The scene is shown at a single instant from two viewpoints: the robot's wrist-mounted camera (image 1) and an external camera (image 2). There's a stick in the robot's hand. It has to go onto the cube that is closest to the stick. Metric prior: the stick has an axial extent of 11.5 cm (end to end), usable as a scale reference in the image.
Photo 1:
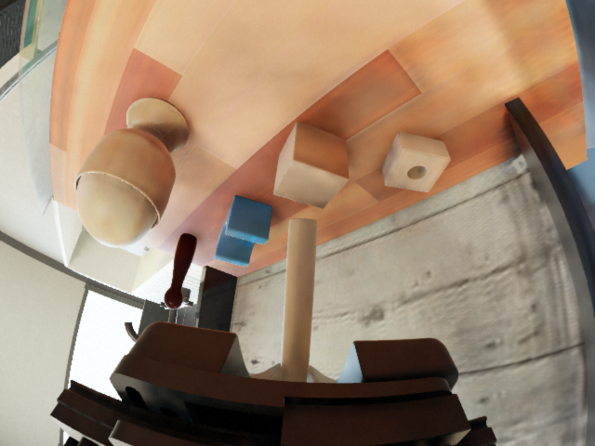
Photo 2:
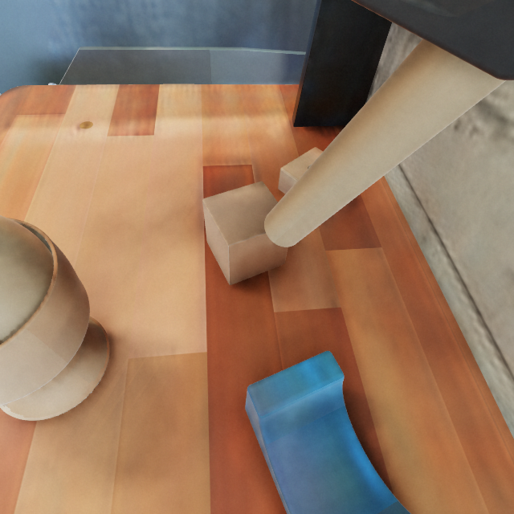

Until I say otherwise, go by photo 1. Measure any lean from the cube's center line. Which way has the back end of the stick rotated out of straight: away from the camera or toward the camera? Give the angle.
Away from the camera, 24°

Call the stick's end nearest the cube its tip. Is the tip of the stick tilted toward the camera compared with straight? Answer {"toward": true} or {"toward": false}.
{"toward": true}

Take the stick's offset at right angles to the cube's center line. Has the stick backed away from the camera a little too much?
Yes

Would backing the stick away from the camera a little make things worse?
Yes
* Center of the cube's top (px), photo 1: (309, 187)
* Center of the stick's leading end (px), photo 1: (303, 220)
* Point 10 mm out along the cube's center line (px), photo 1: (308, 203)
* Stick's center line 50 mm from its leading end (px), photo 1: (299, 312)
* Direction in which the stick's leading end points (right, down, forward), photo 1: [0.05, -0.99, 0.13]
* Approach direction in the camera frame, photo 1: [0.07, -0.85, 0.53]
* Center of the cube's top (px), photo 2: (246, 210)
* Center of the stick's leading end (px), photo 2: (282, 228)
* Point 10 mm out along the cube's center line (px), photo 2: (247, 192)
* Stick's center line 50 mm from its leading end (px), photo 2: (369, 151)
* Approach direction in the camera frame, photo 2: [-0.05, 0.58, 0.81]
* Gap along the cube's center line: 6.7 mm
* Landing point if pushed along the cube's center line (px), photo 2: (280, 239)
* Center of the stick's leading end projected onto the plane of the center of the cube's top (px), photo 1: (304, 210)

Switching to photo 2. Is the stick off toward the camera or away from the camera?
toward the camera

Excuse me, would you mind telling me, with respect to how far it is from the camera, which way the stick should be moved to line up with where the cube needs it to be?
Farther from the camera
